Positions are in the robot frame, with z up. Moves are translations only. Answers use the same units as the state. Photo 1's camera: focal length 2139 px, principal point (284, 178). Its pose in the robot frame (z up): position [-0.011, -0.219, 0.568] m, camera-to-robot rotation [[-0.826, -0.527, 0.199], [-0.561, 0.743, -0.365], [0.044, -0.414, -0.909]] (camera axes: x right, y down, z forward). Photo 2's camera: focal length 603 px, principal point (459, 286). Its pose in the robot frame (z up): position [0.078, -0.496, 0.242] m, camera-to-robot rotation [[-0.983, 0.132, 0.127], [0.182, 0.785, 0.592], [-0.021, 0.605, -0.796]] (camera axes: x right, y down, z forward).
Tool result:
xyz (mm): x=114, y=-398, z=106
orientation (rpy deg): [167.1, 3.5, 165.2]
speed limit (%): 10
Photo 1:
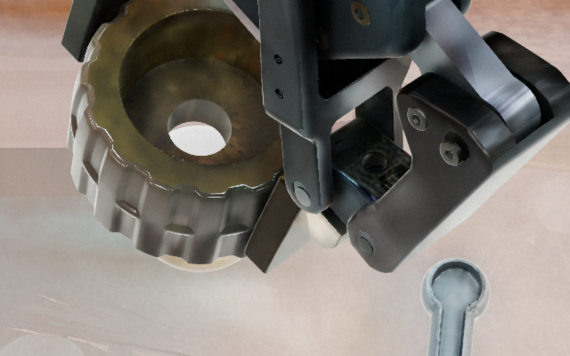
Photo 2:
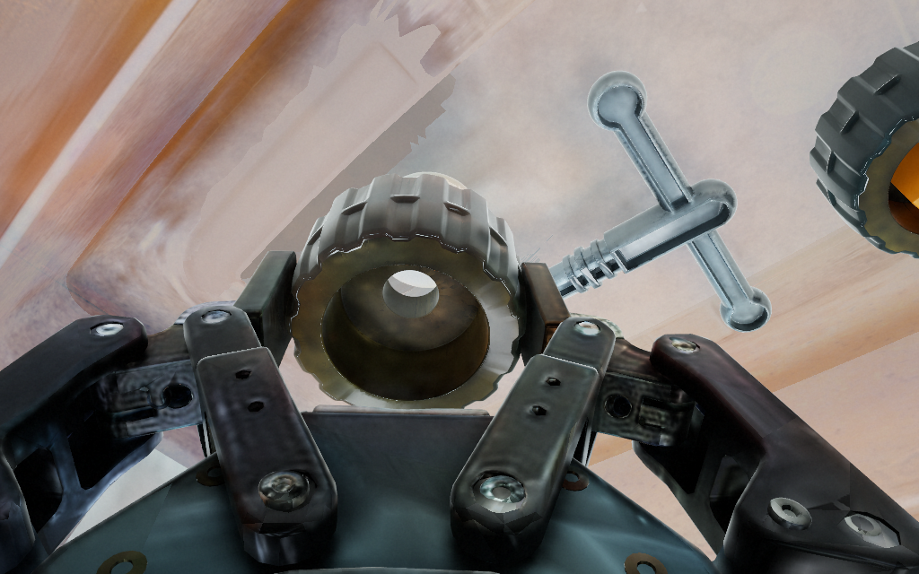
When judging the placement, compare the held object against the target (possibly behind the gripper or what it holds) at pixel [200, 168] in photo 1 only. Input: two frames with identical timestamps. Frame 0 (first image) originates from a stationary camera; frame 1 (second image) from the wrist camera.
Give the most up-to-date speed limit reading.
10%
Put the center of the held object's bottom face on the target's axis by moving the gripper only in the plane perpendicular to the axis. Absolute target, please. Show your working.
Now at x=114, y=-398, z=106
Move by x=-2, y=1, z=0
x: 114 - 2 = 112
y: -398 + 1 = -397
z: 106 + 0 = 106
=> x=112, y=-397, z=106
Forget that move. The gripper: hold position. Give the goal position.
x=114, y=-398, z=106
